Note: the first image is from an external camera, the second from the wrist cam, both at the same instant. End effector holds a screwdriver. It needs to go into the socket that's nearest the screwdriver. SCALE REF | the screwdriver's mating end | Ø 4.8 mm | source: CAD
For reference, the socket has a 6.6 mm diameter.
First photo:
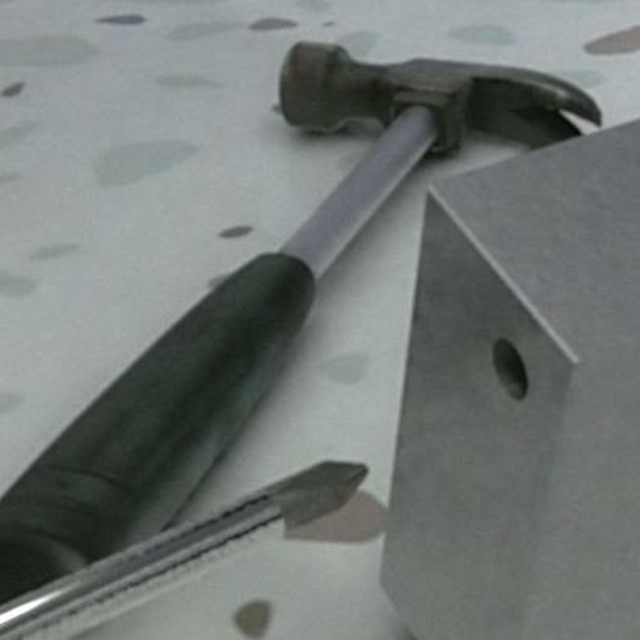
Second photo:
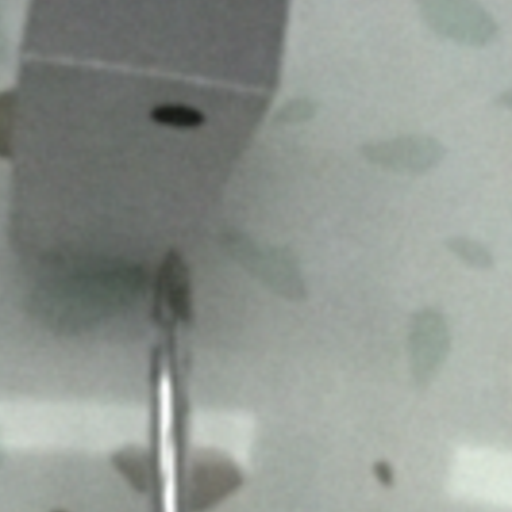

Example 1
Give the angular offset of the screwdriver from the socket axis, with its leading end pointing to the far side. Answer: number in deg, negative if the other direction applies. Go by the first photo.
5
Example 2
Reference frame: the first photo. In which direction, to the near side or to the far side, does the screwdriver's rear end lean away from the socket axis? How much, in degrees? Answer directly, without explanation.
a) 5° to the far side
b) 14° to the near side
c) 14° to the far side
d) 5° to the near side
d
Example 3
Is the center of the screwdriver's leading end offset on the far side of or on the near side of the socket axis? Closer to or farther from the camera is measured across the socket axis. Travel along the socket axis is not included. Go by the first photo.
Far side
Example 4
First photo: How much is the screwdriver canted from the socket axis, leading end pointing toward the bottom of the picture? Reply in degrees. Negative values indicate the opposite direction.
-3
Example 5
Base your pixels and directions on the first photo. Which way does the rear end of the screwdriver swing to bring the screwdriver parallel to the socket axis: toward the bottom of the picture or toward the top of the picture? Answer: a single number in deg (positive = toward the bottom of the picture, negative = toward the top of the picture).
-3
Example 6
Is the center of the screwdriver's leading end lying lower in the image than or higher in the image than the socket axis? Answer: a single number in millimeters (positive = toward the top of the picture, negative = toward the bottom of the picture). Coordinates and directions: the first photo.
-4.0
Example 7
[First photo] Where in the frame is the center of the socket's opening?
(510, 369)
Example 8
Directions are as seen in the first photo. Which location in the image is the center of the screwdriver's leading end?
(365, 469)
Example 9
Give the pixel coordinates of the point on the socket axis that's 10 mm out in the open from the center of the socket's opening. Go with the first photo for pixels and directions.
(421, 402)
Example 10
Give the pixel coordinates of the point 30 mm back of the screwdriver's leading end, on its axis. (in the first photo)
(71, 605)
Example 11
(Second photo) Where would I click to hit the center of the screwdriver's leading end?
(173, 248)
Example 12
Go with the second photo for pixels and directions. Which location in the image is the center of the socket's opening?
(177, 116)
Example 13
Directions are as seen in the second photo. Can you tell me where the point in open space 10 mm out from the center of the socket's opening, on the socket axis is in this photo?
(166, 185)
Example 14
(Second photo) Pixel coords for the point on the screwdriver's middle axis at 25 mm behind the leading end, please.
(169, 442)
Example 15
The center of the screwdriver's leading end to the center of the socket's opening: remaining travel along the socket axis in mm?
16.9 mm
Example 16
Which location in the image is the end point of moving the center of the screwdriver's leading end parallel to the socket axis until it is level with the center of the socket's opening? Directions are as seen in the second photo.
(191, 132)
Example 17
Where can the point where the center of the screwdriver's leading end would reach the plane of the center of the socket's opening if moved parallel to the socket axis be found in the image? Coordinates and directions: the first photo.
(517, 409)
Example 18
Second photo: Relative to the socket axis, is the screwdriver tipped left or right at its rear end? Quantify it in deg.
Right, 6°
